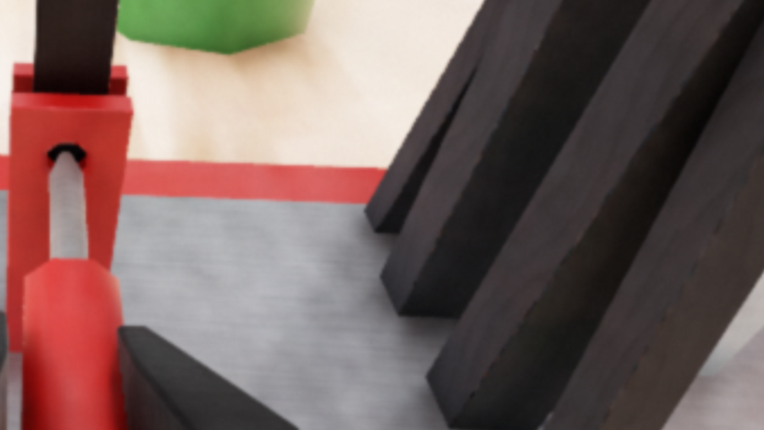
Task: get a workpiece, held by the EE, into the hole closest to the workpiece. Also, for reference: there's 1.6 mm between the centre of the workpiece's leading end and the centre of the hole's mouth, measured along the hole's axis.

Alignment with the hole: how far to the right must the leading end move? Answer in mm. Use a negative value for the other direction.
0
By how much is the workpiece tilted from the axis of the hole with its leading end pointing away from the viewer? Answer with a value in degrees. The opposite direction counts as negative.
-1
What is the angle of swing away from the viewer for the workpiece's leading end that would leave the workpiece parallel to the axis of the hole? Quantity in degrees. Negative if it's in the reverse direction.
1
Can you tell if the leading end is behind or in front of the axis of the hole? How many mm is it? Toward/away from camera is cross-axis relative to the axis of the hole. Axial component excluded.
In front, 3 mm
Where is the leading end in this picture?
x=65, y=156
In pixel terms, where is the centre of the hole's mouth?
x=67, y=162
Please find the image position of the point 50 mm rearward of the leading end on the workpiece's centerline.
x=73, y=383
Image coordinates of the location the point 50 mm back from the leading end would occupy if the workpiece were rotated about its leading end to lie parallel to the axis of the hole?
x=70, y=380
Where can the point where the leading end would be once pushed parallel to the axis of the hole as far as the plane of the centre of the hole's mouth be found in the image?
x=65, y=151
